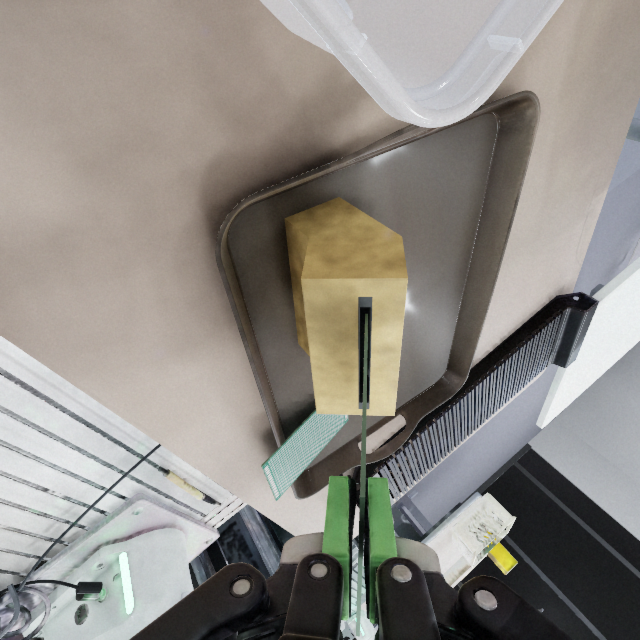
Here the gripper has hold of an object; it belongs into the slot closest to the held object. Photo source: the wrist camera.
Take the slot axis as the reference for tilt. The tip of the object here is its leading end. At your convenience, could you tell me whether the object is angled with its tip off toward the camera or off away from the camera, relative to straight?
Away
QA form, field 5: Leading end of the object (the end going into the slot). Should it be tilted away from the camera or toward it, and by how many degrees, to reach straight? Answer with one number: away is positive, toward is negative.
-13°
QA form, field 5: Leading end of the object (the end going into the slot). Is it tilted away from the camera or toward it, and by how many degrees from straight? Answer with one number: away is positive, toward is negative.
13°
